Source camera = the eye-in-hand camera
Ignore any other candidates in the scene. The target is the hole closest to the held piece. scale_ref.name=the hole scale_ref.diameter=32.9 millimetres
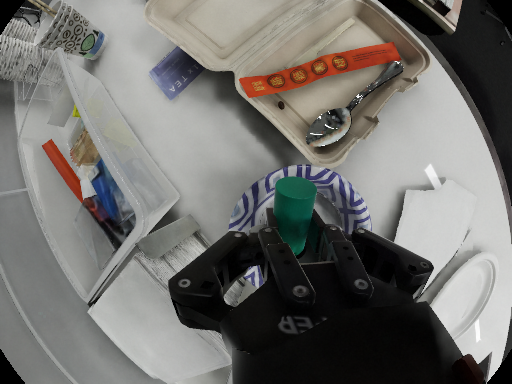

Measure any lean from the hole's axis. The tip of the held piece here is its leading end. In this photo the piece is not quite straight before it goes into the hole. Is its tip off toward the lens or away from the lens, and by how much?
Away from the lens, 10°

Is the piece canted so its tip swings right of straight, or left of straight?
Left

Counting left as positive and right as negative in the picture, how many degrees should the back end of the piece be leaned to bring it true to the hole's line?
15°
